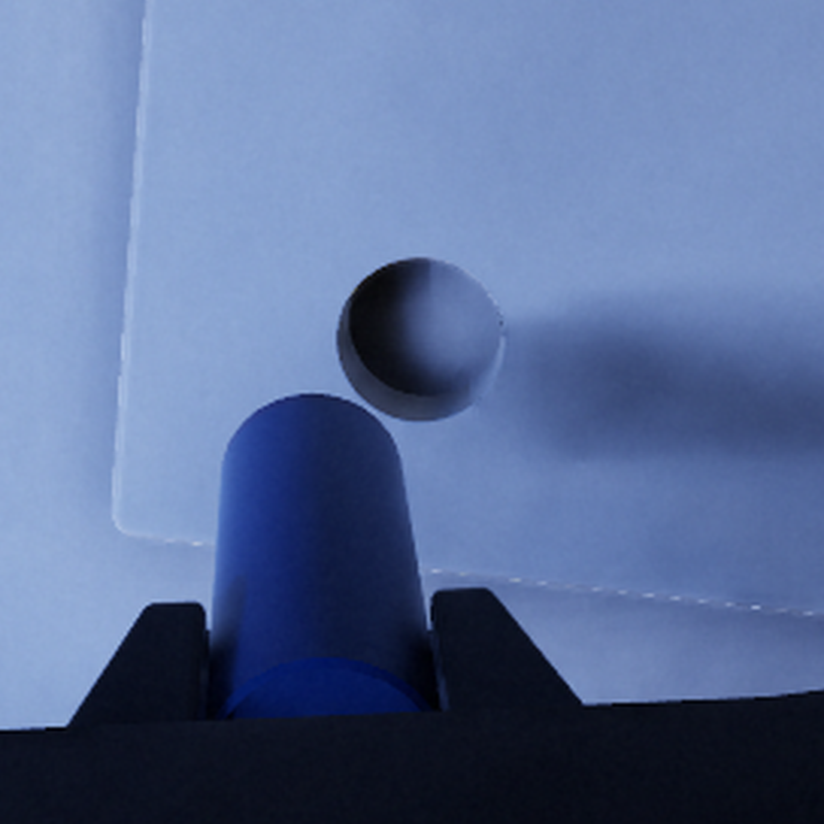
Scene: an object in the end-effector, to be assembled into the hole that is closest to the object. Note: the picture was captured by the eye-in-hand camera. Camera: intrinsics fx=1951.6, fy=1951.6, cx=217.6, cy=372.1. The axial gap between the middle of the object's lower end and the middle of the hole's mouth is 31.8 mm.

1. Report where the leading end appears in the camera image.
(311, 476)
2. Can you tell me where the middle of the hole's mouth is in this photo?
(420, 340)
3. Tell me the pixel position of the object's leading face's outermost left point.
(220, 477)
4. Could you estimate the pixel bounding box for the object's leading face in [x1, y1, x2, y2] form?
[220, 391, 402, 559]
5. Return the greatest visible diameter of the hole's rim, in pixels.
165
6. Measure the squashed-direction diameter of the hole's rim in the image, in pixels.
162
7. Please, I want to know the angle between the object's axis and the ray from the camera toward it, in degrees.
22.6
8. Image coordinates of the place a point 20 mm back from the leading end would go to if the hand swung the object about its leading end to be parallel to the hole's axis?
(286, 535)
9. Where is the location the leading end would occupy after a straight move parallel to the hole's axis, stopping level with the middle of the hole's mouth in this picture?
(341, 406)
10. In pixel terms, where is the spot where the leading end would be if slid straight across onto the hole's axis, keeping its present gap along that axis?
(403, 399)
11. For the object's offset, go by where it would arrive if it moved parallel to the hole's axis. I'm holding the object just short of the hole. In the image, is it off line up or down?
down
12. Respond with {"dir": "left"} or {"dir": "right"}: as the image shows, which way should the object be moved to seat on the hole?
{"dir": "right"}
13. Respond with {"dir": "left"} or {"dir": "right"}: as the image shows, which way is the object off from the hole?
{"dir": "left"}
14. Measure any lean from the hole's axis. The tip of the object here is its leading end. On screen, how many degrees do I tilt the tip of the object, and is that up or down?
9.3°, down
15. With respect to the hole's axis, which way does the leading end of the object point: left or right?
left
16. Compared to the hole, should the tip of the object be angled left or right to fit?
Right.
